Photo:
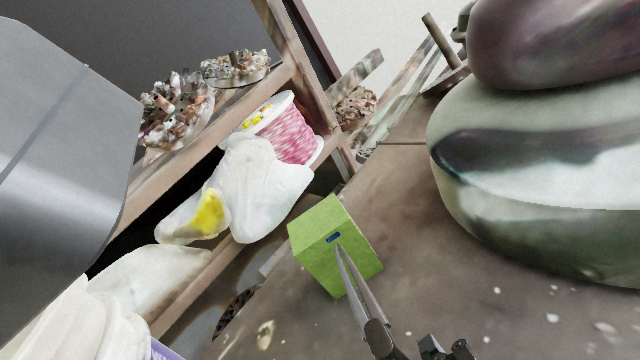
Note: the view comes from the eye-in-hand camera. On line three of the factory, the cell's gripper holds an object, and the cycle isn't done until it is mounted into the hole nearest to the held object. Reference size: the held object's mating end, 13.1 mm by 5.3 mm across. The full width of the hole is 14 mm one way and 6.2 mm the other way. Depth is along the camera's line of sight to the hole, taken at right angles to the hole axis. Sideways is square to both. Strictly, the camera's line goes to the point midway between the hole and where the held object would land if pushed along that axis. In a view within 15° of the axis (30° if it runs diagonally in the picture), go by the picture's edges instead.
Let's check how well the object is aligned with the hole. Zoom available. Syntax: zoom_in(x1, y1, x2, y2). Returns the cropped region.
zoom_in(280, 190, 380, 290)
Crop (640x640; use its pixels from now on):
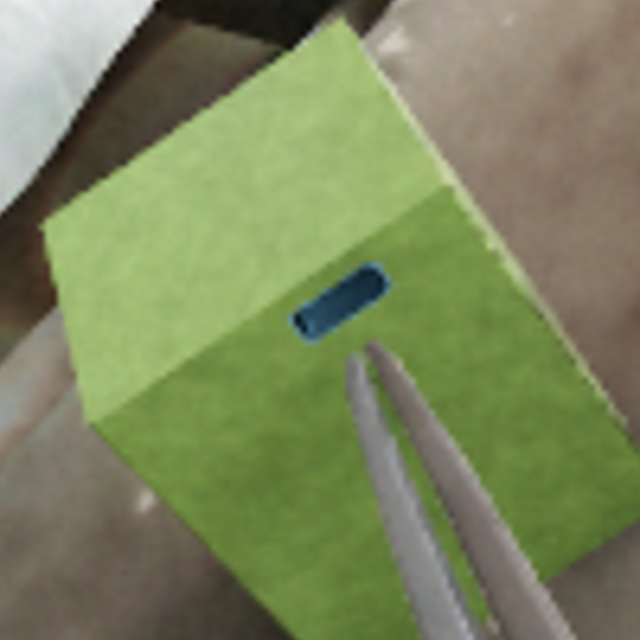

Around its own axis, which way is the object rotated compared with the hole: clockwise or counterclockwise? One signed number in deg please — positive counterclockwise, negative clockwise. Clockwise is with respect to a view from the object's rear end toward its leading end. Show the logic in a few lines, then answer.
Across its leading end, its midline runs from [343, 366] to [380, 340]
Matched to the hole, that would run from [343, 366] to [381, 341]
So it's rolled about 2° counterclockwise
=> +2

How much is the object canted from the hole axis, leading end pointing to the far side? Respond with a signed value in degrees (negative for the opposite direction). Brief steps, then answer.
If it were straight, the object would be seen about 41° from end-on
It's seen about 46° from end-on
Its rear end leans 46 - 41 = 5° to the far side, so its leading end points to the near side
=> -5

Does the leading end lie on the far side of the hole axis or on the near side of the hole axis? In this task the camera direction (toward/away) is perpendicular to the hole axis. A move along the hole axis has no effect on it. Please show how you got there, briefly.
Leading end at [362, 353], hole at [340, 302]
Gap along the axis ≈ 9.2 mm
Pushed straight in, it lands at [343, 314]
Its miss has a component of 11.5 px to the far side
Scale that way ≈ 5.53 px/mm
Offset = 11.5 / 5.53 = 2.1 mm
=> far side
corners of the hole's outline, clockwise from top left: [288, 316], [370, 261], [392, 288], [311, 343]
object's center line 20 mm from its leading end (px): [411, 458]
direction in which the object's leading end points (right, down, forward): [-0.26, -0.46, 0.85]
